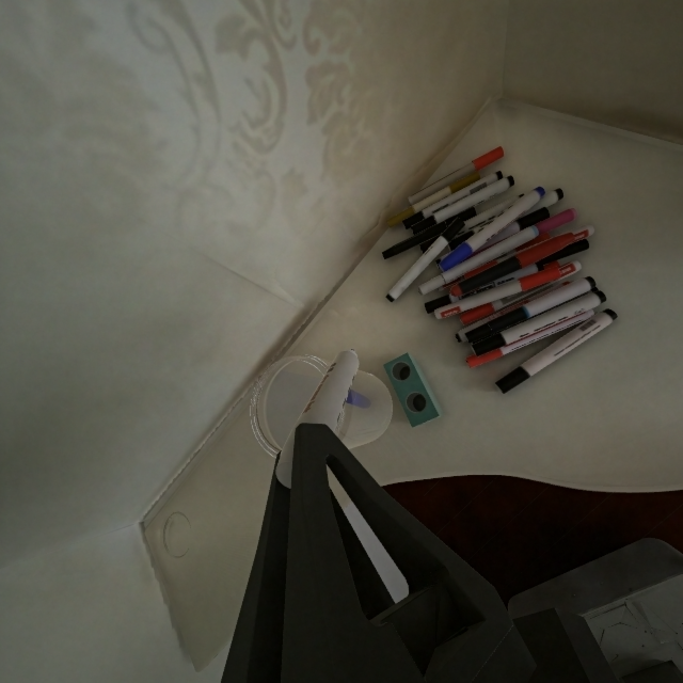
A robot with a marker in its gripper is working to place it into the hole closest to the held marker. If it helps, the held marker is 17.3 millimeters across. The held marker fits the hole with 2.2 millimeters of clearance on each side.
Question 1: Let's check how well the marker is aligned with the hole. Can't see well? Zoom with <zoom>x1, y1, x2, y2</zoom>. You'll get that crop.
<zoom>290, 280, 430, 420</zoom>
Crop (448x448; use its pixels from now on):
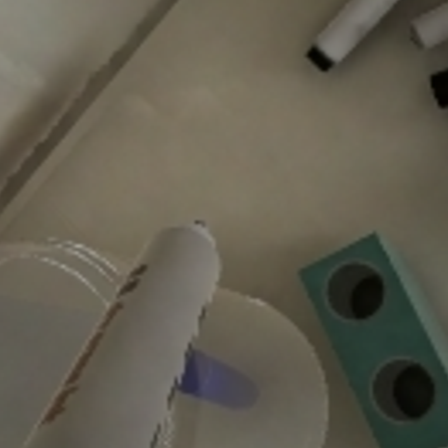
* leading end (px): (200, 224)
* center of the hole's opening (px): (355, 291)
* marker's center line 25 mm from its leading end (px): (179, 266)
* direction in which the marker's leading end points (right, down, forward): [0.21, -0.33, 0.92]
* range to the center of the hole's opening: 35.3 cm
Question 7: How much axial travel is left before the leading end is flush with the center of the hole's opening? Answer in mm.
Can't tell exactly from nearly end-on: probably 118 to 154 mm. A side view would settle it.
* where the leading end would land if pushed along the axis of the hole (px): (344, 292)
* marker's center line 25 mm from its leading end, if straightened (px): (155, 203)
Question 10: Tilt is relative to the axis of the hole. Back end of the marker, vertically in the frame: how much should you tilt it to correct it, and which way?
32°, up
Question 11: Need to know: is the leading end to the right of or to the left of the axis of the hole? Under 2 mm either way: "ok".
left
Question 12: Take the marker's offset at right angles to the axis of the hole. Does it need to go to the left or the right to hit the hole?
right
